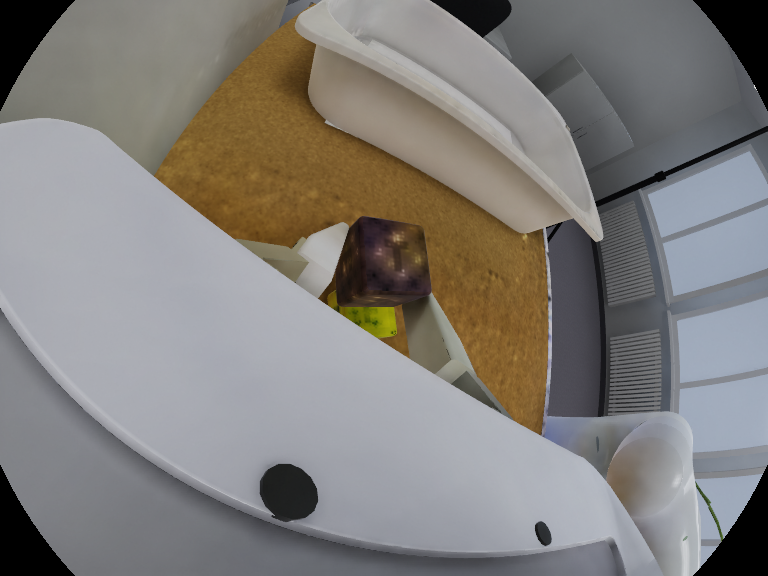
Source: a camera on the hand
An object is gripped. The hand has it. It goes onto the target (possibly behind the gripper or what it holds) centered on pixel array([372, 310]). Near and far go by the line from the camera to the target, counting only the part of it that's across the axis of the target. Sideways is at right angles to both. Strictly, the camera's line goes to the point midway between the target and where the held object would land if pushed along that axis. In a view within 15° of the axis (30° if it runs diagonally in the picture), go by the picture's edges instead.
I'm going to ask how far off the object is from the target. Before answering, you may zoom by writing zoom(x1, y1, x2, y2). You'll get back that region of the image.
zoom(240, 190, 450, 400)
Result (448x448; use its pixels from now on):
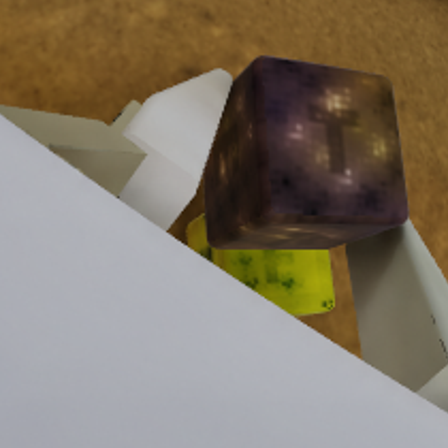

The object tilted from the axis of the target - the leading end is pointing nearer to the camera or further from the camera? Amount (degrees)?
0 degrees

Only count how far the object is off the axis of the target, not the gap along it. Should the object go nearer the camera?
No

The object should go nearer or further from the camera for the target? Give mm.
Further, 8.7 mm.

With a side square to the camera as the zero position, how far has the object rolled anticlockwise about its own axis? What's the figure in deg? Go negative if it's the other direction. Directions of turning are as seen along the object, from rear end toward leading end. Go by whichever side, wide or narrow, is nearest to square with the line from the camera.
-31

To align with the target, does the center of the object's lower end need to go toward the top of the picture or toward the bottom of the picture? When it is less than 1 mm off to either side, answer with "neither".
Down

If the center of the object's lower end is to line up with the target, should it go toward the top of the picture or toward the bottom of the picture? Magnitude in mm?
Down, 20.7 mm

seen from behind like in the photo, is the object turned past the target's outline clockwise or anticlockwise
clockwise

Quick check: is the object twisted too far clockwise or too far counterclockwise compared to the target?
clockwise

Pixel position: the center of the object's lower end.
[265, 182]

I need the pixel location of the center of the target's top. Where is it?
[281, 256]

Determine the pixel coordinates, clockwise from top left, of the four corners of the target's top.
[222, 200], [323, 200], [337, 308], [234, 318]

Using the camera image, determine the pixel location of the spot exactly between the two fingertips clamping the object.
[291, 165]

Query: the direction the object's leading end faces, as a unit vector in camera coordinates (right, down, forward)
[-0.48, 0.22, 0.85]

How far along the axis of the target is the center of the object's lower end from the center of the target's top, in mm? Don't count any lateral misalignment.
26.0 mm

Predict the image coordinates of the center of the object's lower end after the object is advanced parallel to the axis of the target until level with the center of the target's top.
[229, 205]

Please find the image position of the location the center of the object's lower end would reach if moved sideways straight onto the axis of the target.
[324, 241]
